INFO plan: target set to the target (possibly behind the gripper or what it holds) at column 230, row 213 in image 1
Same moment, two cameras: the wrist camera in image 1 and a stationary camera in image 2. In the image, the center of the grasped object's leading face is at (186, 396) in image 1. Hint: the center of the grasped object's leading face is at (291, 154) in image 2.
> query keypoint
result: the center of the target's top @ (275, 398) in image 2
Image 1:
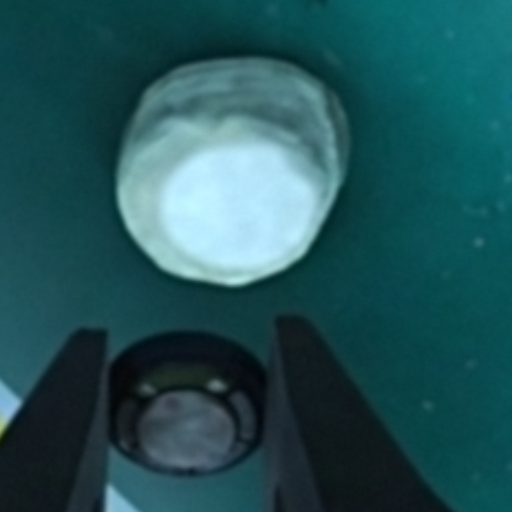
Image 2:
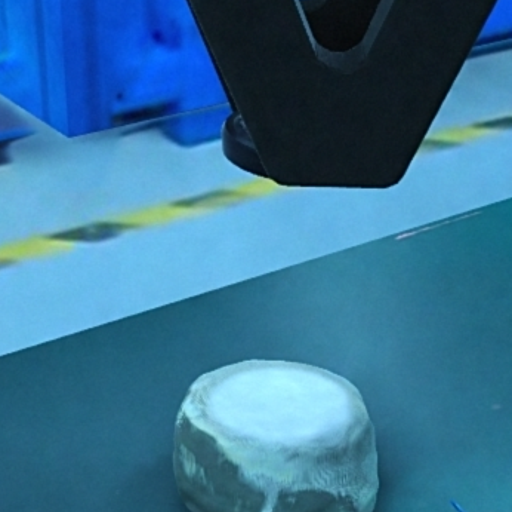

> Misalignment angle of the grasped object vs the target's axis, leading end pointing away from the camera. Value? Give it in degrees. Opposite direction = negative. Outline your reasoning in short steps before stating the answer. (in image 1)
If it were straight, the grasped object would be seen about 45° from end-on
It's seen about 42° from end-on
Its rear end leans 45 - 42 = 3° nearer to the camera, so its leading end points further from the camera
So: 3
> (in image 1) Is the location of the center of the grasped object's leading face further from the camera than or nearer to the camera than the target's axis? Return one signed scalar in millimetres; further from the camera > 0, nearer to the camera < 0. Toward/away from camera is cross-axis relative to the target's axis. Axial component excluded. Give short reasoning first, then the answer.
Image 1: leading end at (186, 396), target at (230, 213)
Image 2: leading end at (291, 154), target at (275, 398)
Let g be the gap along the axis, d the offset away from image 1's camera, and s the offset to the right in image 1
s ≈ -4.6 mm
In image 1 it looks 16.7 mm out along the axis: 0.61 g + 0.8 d + 0.02 s = 16.7
In image 2 it looks 28.1 mm out along the axis: 0.85 g - 0.05 d - 0.52 s = 28.1
Solving: g = 30.1 mm, d = -2.0 mm
So: -2.0
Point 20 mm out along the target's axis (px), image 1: (234, 335)
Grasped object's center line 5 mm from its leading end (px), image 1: (186, 433)
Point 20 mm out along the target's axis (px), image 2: (278, 251)
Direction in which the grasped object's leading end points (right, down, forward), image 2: [-0.17, 0.82, 0.55]
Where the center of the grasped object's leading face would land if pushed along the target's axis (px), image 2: (286, 378)
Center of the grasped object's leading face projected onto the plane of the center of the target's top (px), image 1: (188, 201)
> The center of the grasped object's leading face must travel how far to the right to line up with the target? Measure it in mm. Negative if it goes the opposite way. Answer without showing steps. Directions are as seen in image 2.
-1.3
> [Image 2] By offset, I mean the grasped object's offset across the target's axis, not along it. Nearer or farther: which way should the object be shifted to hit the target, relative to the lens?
Nearer
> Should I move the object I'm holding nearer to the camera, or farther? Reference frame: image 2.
I should move it nearer.
